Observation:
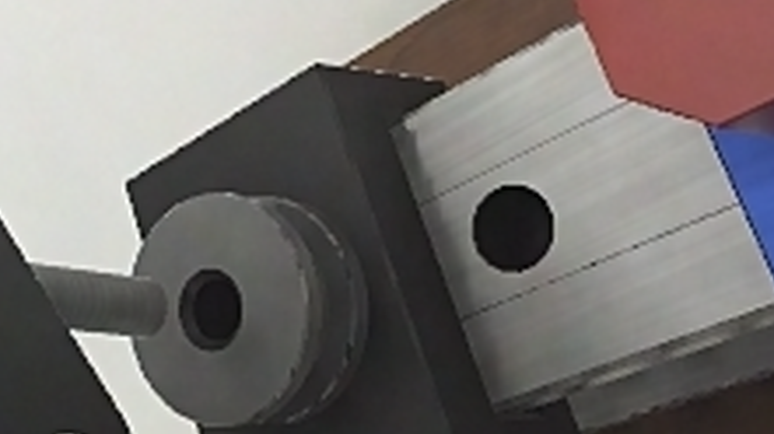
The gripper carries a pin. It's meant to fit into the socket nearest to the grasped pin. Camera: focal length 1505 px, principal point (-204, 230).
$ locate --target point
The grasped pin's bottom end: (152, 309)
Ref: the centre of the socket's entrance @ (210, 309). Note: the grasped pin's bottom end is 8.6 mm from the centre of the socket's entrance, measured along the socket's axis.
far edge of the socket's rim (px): (183, 309)
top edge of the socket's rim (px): (209, 274)
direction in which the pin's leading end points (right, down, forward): [0.87, 0.12, 0.48]
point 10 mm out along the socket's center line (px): (140, 309)
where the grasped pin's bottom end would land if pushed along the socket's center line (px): (212, 309)

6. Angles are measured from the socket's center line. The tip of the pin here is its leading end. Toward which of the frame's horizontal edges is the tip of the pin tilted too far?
Toward the bottom edge

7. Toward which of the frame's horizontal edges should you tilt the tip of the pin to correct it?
Toward the top edge

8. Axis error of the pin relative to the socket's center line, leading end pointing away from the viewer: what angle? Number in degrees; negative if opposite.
-3.5

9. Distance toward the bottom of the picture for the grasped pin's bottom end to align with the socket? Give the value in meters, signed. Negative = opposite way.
0.000

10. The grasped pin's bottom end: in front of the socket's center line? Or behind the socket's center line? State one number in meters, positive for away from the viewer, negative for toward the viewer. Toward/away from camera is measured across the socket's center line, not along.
0.000
